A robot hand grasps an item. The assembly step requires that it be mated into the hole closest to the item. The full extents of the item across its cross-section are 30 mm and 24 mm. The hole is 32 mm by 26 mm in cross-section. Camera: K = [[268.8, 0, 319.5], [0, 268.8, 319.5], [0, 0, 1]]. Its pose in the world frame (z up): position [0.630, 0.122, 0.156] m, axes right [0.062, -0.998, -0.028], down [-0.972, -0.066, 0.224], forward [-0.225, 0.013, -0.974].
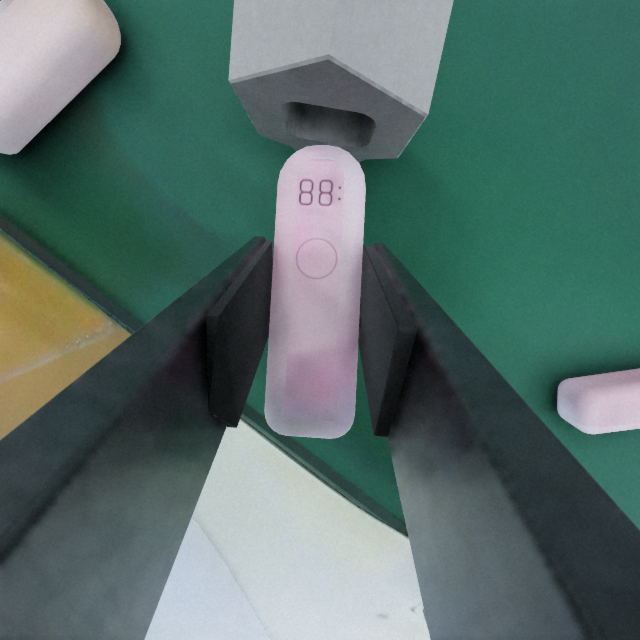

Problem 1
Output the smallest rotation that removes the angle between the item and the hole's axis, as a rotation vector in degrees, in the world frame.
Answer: [-1, -15, -6]
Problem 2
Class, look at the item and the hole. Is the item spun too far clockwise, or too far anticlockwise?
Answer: anticlockwise
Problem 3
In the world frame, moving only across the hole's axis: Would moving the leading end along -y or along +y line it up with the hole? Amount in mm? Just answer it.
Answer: 0.1 mm +y
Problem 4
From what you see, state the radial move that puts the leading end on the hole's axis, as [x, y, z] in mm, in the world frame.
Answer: [0.0, 0.1, 0.2]
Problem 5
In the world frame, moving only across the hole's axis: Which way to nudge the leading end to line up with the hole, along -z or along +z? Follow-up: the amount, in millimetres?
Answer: 0.2 mm +z
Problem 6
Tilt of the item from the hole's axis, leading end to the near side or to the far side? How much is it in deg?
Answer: 15.2° to the far side
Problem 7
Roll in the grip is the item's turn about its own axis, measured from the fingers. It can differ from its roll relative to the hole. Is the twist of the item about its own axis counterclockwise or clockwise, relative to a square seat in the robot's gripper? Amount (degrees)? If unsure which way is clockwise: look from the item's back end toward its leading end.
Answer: 2.3° counterclockwise
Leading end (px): (323, 159)
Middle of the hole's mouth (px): (328, 127)
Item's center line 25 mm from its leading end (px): (320, 227)
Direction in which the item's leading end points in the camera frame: [0.05, -1.00, 0.03]
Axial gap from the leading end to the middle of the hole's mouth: 10.2 mm
